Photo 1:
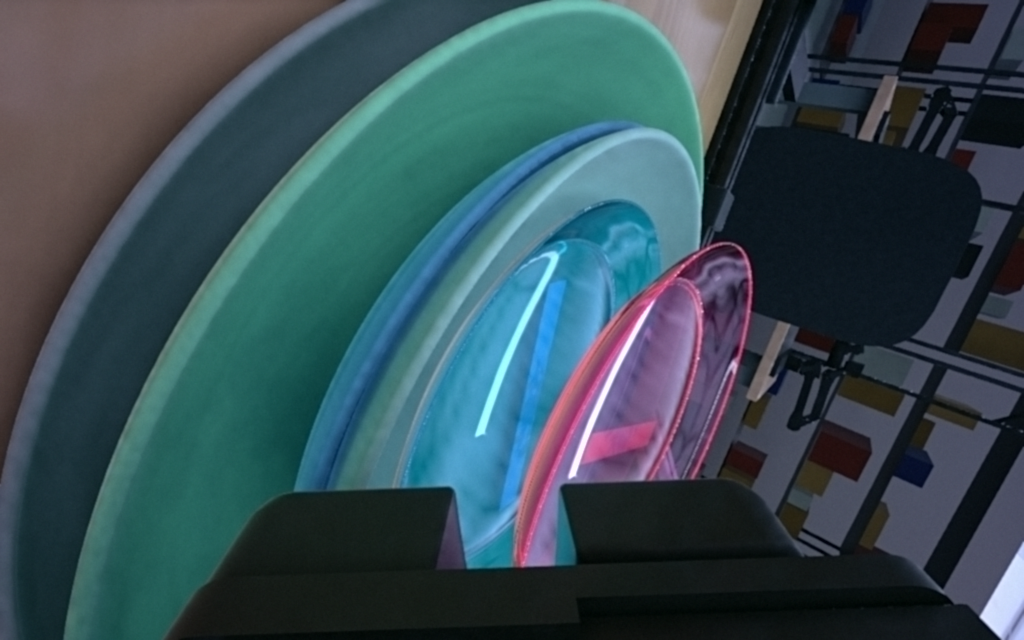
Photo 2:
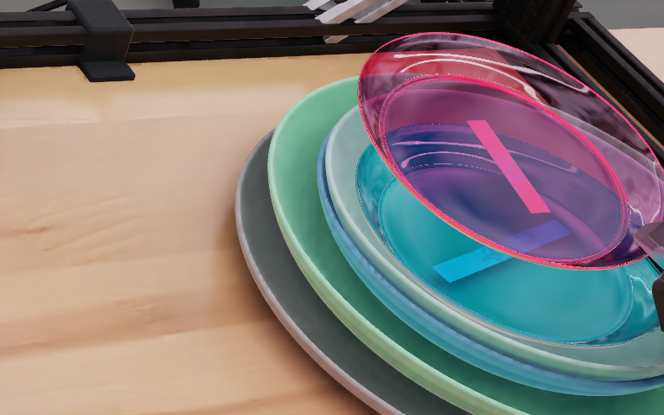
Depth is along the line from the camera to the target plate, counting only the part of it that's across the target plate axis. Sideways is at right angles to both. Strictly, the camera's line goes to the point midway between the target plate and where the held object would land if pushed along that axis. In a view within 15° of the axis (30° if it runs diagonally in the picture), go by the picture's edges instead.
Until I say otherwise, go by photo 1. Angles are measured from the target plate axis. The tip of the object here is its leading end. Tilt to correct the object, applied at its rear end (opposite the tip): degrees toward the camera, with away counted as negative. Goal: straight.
-5°
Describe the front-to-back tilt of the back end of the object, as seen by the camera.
Leaning toward the camera
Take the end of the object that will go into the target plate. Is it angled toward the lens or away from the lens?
Away from the lens
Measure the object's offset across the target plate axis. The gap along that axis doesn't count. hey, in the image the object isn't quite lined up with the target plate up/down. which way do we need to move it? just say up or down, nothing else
down
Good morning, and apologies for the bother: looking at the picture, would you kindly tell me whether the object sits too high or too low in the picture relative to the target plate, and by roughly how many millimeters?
Too high, by 8.8 mm
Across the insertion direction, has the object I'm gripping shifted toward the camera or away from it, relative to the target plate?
It has shifted away from the camera.
